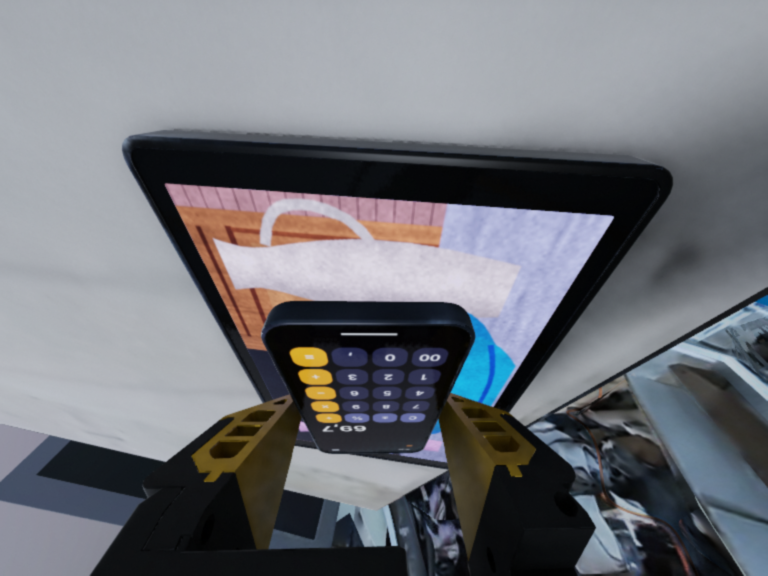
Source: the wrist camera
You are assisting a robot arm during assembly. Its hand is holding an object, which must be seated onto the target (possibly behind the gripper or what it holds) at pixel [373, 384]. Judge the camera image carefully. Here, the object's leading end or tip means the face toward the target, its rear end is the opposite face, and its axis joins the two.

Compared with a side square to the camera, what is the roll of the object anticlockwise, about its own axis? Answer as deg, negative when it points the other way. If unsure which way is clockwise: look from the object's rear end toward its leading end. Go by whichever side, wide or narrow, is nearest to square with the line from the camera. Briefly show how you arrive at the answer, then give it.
Across its leading end, its midline runs from (303, 393) to (438, 393)
Square to the camera, that would run from (303, 393) to (437, 393)
So it's rolled about 1° anticlockwise
Answer: 1
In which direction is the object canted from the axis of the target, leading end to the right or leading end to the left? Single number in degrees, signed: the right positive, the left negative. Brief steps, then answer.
Leading end at (371, 393)
10 mm back along its center line: (370, 412)
If it were straight, that would be at (368, 411)
The difference has a component of 2.8 px to the right
At about 1.9 px/mm, that's 2.8 / 1.9 = 1.5 mm
Its rear end leans asin(1.5 / 10) = 9° that way, so its leading end points to the left
Answer: -9
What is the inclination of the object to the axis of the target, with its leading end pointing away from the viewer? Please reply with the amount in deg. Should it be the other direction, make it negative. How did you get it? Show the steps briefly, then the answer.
If it were straight, the object would be seen about 62° from end-on
It's seen about 66° from end-on
Its rear end leans 66 - 62 = 4° away from the viewer, so its leading end points toward the viewer
Answer: -4
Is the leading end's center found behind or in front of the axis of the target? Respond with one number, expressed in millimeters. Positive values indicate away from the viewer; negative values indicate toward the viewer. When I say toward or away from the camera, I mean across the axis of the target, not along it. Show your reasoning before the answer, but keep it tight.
Leading end at (371, 393), target at (373, 384)
Gap along the axis ≈ 10.9 mm
Pushed straight on, it lands at (374, 376)
Its miss has a component of 8.5 px toward the viewer
Scale that way ≈ 0.89 px/mm
Offset = 8.5 / 0.89 = 9.6 mm
Answer: -9.6
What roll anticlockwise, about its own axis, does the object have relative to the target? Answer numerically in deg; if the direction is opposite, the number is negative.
0
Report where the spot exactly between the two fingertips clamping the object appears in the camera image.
(371, 402)
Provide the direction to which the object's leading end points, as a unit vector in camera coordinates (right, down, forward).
[-0.02, -0.68, 0.73]
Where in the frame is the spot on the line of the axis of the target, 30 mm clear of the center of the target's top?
(364, 437)
